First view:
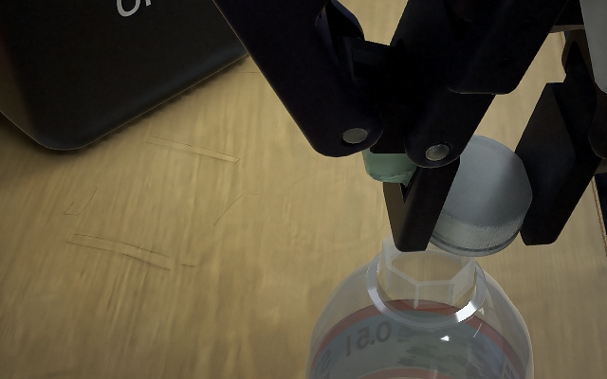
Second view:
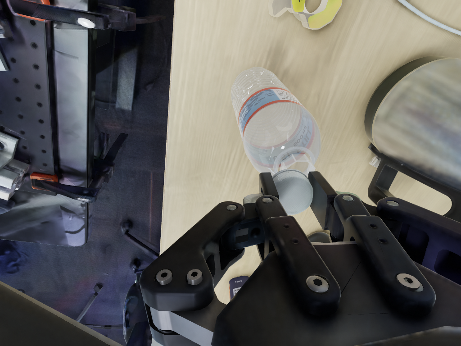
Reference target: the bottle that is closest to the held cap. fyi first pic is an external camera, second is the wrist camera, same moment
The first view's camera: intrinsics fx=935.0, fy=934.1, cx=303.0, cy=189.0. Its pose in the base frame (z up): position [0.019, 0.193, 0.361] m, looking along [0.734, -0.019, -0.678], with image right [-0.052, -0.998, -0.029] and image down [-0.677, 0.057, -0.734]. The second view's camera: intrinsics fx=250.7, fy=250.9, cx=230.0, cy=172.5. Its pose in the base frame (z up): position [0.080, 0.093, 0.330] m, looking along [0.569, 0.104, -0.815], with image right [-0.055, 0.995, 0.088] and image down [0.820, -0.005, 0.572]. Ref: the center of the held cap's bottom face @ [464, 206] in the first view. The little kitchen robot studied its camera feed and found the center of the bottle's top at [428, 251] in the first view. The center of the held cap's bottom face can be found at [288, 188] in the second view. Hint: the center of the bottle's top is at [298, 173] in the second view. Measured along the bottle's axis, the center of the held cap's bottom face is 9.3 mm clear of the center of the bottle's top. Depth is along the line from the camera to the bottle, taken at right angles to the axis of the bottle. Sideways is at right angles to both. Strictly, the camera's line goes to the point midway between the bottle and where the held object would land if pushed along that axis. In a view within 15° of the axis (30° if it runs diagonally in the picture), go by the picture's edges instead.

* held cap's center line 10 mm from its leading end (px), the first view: [474, 183]
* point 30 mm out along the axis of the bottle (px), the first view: [436, 160]
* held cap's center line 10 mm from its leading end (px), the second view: [291, 195]
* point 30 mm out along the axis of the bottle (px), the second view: [314, 202]
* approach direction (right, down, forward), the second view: [-0.09, -0.57, 0.82]
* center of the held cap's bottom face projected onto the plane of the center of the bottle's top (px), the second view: [284, 180]
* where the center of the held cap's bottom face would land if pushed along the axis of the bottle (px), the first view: [460, 233]

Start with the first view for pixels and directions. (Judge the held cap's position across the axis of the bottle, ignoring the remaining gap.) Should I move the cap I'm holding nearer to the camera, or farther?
I should move it nearer.

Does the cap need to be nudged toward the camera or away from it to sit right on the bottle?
Toward it

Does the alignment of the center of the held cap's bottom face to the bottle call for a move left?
yes

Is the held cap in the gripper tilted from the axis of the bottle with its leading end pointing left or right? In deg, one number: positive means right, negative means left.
-10

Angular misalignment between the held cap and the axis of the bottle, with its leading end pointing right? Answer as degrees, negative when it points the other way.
-10

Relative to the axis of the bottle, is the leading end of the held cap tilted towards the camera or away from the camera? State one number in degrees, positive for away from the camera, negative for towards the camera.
11

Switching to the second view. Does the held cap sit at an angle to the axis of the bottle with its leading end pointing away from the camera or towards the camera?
away

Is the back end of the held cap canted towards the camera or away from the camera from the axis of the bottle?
towards
